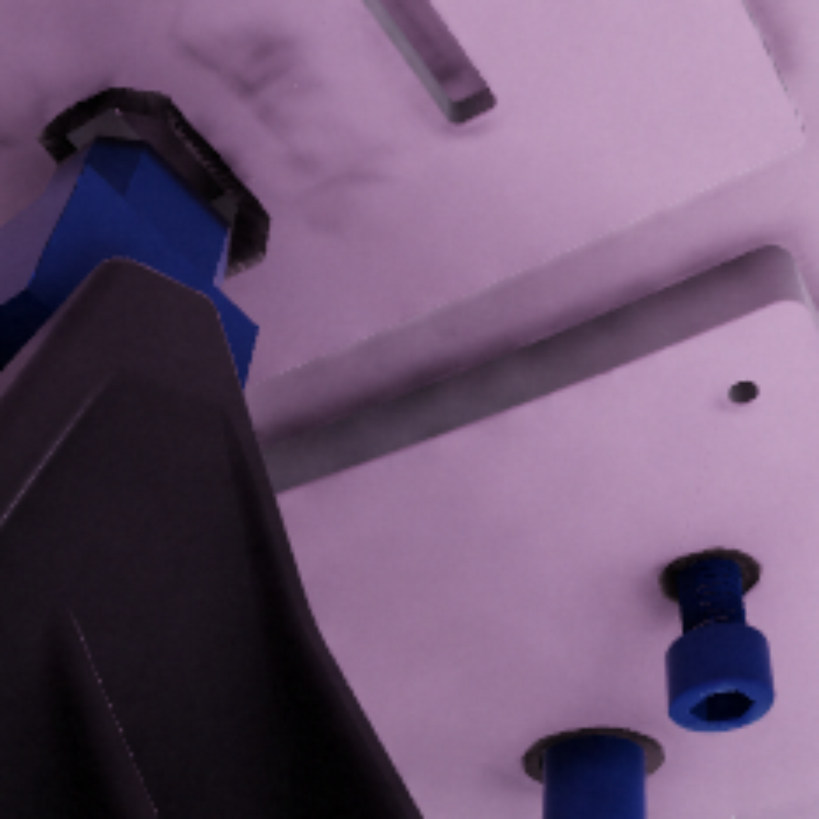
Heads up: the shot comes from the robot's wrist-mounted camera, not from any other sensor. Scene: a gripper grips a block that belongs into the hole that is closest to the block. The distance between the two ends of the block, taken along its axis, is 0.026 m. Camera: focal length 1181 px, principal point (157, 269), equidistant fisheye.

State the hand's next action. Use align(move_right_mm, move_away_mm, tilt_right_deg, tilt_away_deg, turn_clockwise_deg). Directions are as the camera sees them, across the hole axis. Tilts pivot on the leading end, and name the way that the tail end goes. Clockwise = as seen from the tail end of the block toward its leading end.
align(-0.1, -0.2, 1, 0, 0)

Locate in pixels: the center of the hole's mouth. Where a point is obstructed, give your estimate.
(161, 185)

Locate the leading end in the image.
(155, 205)

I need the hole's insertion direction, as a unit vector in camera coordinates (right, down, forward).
[0.21, -0.63, 0.75]

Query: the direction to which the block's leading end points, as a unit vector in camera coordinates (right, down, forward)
[0.22, -0.62, 0.75]

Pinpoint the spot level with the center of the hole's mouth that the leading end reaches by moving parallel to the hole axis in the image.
(161, 187)

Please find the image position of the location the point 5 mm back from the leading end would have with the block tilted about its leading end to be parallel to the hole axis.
(143, 238)

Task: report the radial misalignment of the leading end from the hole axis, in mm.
0 mm
